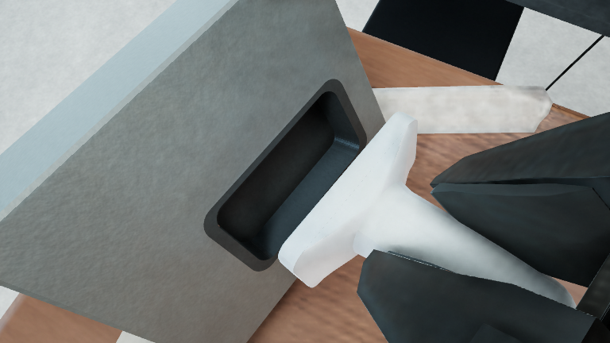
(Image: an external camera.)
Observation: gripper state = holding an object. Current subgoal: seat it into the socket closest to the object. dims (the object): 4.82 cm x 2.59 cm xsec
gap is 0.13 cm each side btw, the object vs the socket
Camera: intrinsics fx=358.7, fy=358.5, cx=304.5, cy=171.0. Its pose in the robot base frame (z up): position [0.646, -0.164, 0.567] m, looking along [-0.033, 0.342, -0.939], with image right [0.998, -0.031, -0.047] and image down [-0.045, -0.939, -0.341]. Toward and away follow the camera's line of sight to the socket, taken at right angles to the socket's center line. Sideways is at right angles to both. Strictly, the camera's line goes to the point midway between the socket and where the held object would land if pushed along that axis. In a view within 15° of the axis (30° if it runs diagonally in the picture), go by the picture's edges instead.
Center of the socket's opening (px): (297, 177)
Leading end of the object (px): (347, 196)
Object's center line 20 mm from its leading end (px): (413, 241)
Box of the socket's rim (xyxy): [209, 84, 362, 265]
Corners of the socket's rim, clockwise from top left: (330, 84), (362, 146), (266, 265), (209, 219)
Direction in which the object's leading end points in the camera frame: [-0.73, -0.50, 0.47]
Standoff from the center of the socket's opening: 19.1 mm
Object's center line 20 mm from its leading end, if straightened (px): (411, 229)
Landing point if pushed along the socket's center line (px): (301, 172)
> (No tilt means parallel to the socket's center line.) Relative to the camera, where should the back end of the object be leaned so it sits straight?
Toward the camera
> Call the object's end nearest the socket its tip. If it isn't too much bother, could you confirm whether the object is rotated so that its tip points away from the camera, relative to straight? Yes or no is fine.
No
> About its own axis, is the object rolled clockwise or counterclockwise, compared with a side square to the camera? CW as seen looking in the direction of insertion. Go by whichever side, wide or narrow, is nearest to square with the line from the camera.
Clockwise
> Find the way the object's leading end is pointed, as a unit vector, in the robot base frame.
[-0.72, 0.65, -0.23]
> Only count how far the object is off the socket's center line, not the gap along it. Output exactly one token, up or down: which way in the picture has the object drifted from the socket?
up
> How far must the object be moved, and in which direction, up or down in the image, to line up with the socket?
1.9 mm down
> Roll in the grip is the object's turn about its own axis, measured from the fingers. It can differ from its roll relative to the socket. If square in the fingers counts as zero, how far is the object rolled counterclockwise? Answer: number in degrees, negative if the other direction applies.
0.5
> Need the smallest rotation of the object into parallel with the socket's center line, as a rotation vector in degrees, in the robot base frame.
[-12, -13, 1]
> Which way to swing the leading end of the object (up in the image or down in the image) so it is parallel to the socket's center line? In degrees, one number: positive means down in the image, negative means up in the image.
6.8
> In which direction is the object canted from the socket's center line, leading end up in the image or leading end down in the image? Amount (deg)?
Up, 6.8 degrees
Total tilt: 17.3 degrees
